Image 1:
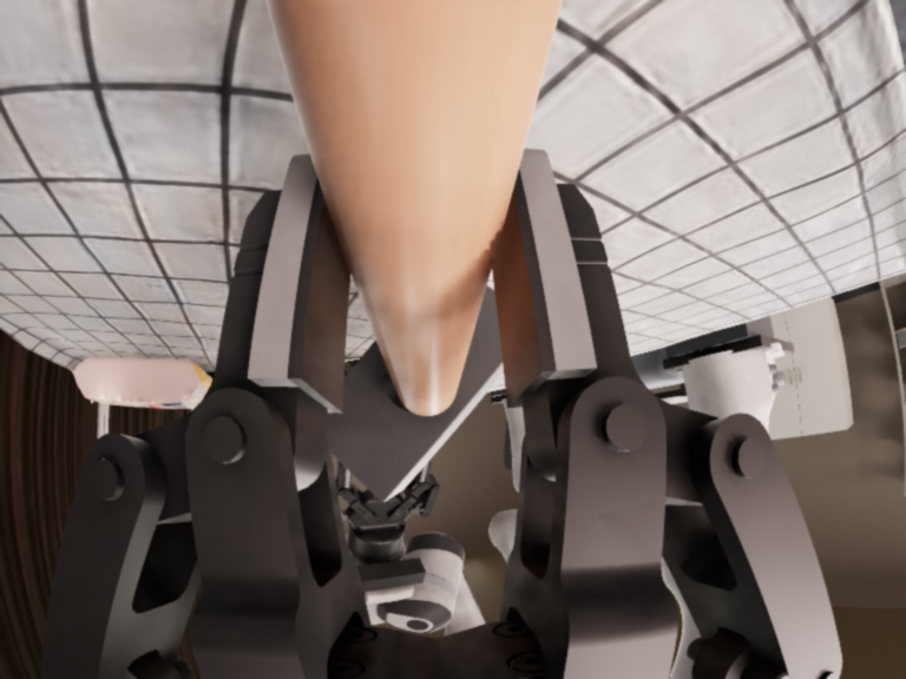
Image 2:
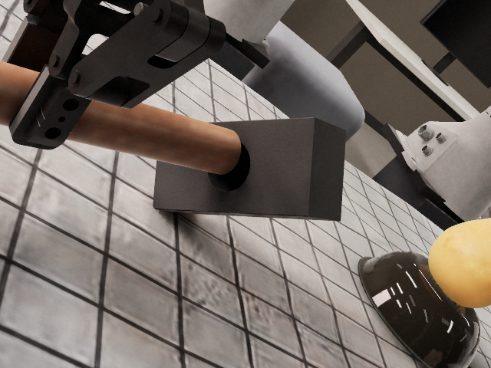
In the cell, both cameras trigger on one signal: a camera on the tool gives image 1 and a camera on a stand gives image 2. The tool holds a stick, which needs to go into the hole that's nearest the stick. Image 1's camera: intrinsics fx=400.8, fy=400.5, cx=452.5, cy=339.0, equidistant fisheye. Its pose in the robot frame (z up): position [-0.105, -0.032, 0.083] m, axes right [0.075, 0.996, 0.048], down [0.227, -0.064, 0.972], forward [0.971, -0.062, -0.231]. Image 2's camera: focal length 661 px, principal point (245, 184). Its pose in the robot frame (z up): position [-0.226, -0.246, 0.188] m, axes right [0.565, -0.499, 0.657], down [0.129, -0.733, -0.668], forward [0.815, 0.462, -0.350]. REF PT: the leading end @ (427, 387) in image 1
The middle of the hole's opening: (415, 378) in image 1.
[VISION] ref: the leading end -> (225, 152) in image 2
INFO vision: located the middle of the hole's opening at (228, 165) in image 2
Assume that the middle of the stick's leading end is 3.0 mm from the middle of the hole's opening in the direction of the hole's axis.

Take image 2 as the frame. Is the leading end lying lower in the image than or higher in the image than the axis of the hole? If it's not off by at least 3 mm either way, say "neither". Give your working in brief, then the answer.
Leading end at (225, 152), hole at (228, 165)
Gap along the axis ≈ 3.0 mm
Pushed straight in, it lands at (228, 152)
Its miss has a component of 12.1 px up in the image
Scale that way ≈ 1.77 px/mm
Offset = 12.1 / 1.77 = 6.8 mm
Answer: Higher
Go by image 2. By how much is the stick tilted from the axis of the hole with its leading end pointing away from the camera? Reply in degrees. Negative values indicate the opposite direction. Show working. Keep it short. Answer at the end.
If it were straight, the stick would be seen about 36° from end-on
It's seen about 47° from end-on
Its back end leans 47 - 36 = 11° away from the camera, so its leading end points toward the camera
Answer: -11
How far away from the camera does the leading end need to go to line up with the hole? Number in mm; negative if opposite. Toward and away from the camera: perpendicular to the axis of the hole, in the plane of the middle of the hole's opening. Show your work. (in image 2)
Image 2: leading end at (225, 152), hole at (228, 165)
Image 1: leading end at (427, 387), hole at (415, 378)
Let g be the gap along the axis, d the offset away from image 2's camera, and s the offset downward in image 2
s ≈ -6.8 mm
In image 2 it looks 3.3 mm out along the axis: 0.59 g + 0.81 d + 0.01 s = 3.3
In image 1 it looks 0.2 mm across the axis (down is positive): -0.95 d - 0.31 s = 0.2
Solving: g = 3.0 mm, d = 2.0 mm
Answer: -2.0
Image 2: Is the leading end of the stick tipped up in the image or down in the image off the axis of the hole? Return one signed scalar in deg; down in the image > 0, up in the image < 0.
1
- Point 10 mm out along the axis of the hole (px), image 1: (410, 375)
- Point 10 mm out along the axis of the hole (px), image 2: (217, 162)
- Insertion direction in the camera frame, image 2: [0.55, 0.11, 0.83]
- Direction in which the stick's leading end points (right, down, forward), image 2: [0.69, 0.16, 0.71]
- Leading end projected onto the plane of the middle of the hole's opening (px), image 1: (428, 387)
